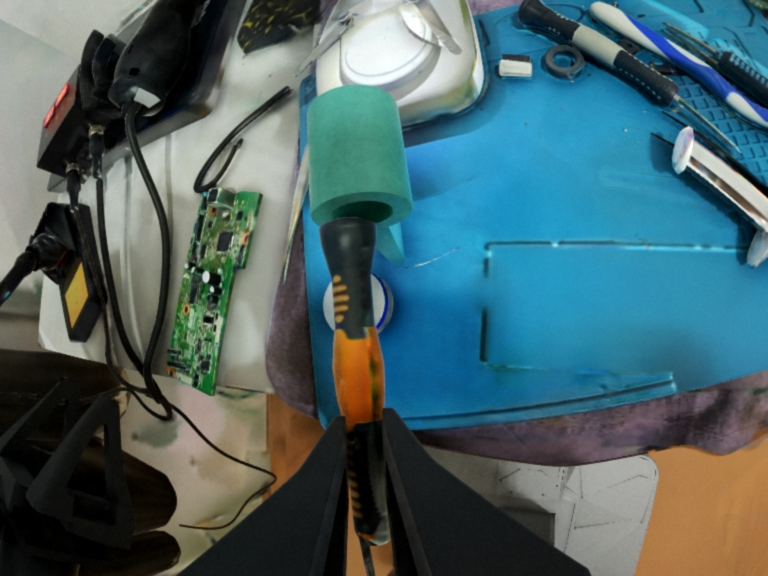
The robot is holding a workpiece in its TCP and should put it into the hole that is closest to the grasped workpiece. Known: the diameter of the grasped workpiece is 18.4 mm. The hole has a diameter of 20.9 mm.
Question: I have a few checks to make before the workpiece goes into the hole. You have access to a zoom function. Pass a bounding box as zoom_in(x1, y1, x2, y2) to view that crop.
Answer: zoom_in(170, 160, 500, 490)
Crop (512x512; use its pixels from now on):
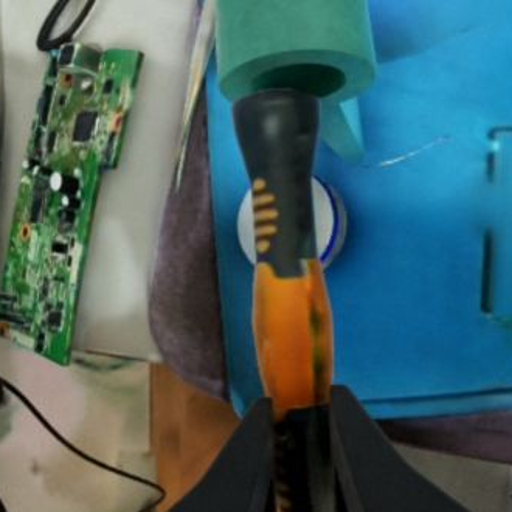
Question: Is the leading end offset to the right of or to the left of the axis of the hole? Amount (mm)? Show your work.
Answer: Leading end at x=275, y=96, hole at x=298, y=84
Gap along the axis ≈ 4.6 mm
Pushed straight in, it lands at x=273, y=76
Its miss has a component of 23.9 px to the left
Scale that way ≈ 4.75 px/mm
Offset = 23.9 / 4.75 = 5.0 mm
Answer: 5.0 mm left
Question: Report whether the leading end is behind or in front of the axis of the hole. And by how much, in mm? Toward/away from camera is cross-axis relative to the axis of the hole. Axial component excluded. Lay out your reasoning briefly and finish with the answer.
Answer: Leading end at x=275, y=96, hole at x=298, y=84
Gap along the axis ≈ 4.6 mm
Pushed straight in, it lands at x=273, y=76
Its miss has a component of 10.3 px toward the viewer
Scale that way ≈ 1.88 px/mm
Offset = 10.3 / 1.88 = 5.5 mm
Answer: 5.5 mm in front
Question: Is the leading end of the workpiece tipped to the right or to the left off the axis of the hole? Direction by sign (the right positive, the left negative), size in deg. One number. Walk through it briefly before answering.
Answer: Leading end at x=275, y=96
50 mm back along its center line: x=294, y=346
If it were straight, that would be at x=299, y=347
The difference has a component of 4.7 px to the left
At about 5.25 px/mm, that's 4.7 / 5.25 = 0.9 mm
Its rear end leans asin(0.9 / 50) = 1° that way, so its leading end points to the right
Answer: 1
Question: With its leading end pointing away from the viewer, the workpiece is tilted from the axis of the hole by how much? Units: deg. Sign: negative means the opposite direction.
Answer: -3
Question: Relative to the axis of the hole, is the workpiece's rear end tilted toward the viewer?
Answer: no
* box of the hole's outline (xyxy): [249, 63, 346, 102]
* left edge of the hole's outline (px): x=249, y=88
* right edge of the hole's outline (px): x=346, y=79
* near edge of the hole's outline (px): x=297, y=63
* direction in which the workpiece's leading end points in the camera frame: [-0.09, -0.98, 0.16]
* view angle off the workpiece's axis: 71 degrees
